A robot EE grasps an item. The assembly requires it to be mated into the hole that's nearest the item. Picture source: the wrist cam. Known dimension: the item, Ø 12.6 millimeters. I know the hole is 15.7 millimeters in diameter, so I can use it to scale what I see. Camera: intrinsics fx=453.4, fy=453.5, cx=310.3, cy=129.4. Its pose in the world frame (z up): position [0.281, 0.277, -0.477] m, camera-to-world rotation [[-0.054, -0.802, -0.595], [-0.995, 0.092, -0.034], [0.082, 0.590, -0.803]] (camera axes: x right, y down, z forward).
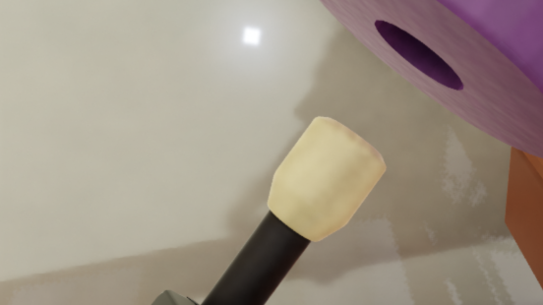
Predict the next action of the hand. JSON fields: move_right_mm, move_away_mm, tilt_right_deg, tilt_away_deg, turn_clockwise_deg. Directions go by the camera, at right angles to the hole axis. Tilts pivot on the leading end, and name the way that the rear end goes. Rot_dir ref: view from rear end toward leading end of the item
{"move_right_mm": -0.3, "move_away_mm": 0.1, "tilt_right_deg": -3, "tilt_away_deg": 5, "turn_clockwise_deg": 0}
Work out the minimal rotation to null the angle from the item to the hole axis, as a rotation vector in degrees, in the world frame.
[-4, -4, 0]
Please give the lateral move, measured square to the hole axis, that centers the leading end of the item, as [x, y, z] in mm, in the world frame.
[0.0, 0.2, -0.3]
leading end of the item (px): (355, 136)
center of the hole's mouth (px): (417, 55)
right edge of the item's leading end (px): (391, 162)
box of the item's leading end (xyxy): [320, 110, 391, 161]
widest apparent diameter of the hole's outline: 111 px
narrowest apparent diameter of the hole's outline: 24 px
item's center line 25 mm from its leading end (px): (252, 276)
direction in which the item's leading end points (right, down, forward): [0.59, -0.80, 0.04]
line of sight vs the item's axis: 85 degrees
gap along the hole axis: 14.6 mm
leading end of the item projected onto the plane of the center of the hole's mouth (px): (419, 56)
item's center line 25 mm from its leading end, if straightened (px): (249, 266)
